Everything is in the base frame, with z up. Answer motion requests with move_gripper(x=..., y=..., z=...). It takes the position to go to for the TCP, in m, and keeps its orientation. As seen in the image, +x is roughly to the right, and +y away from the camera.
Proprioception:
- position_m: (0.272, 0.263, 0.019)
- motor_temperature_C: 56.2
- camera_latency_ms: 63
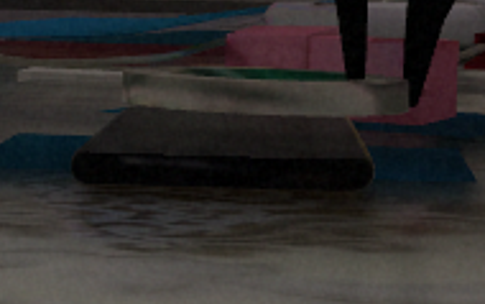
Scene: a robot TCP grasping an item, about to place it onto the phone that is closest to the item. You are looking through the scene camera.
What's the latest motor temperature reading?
56.2 C
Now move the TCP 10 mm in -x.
move_gripper(x=0.262, y=0.263, z=0.019)
